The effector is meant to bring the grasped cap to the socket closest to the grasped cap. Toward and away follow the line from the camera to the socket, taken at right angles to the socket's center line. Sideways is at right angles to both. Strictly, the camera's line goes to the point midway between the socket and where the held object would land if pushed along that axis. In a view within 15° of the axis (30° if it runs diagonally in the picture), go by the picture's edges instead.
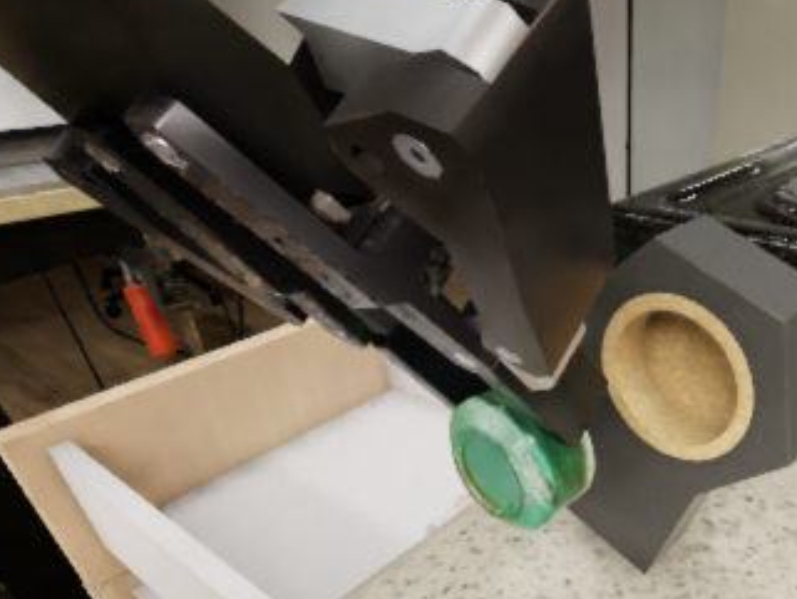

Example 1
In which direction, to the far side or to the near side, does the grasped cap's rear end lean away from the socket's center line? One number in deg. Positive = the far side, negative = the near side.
1
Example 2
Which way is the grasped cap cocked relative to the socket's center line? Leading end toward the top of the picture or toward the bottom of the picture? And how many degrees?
1° down
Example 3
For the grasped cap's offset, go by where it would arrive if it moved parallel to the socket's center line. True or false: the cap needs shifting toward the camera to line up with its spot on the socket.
True
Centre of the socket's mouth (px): (672, 381)
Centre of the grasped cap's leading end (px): (545, 438)
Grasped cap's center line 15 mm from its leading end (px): (507, 462)
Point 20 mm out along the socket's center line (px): (630, 410)
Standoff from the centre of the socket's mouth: 26.6 mm
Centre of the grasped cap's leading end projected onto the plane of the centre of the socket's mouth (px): (601, 400)
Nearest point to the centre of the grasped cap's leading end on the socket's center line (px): (615, 421)
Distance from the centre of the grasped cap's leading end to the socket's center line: 30.2 mm
